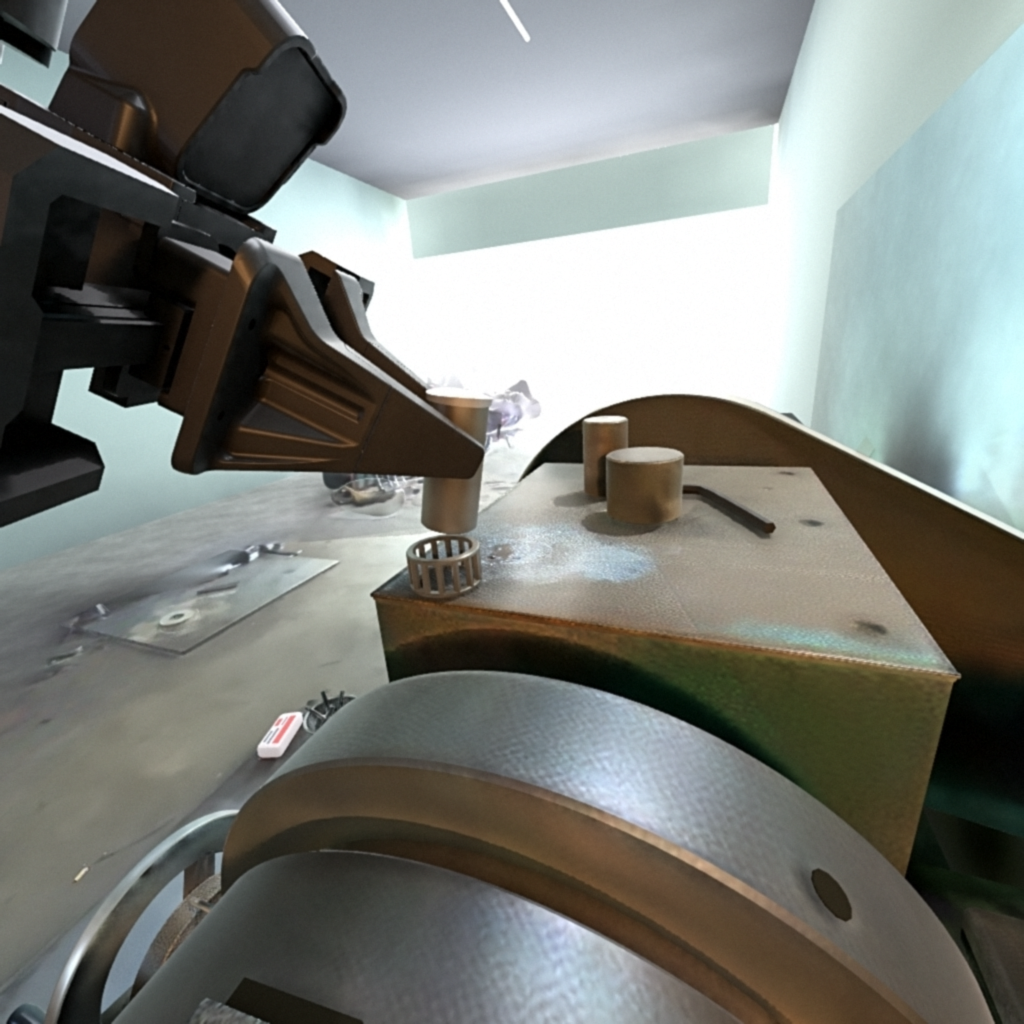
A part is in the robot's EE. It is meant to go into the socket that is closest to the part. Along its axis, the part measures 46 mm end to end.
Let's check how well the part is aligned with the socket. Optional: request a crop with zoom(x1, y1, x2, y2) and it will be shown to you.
zoom(310, 360, 560, 610)
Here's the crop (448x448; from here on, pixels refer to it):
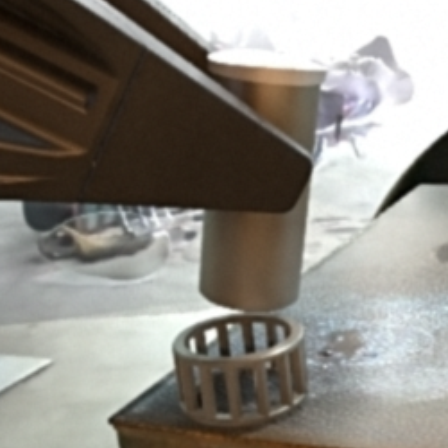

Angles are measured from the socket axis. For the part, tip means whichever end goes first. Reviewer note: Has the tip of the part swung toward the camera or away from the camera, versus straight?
The tip has swung 3.2° away from the camera.

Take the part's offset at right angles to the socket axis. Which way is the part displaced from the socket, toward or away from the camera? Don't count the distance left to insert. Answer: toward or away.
away

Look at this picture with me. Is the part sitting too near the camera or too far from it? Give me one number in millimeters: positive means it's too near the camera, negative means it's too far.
-9.7 mm

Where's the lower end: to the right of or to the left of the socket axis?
Right

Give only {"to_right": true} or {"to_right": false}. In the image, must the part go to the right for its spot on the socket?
{"to_right": false}

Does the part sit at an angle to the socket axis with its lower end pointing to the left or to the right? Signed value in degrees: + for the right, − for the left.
-10.4

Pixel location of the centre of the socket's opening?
(238, 334)

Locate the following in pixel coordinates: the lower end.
(249, 293)

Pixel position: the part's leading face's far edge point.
(247, 276)

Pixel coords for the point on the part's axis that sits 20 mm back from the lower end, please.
(257, 196)

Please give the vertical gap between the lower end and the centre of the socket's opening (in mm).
4.6

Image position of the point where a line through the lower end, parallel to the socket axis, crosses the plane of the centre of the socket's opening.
(251, 315)

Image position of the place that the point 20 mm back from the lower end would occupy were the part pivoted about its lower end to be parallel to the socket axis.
(237, 195)
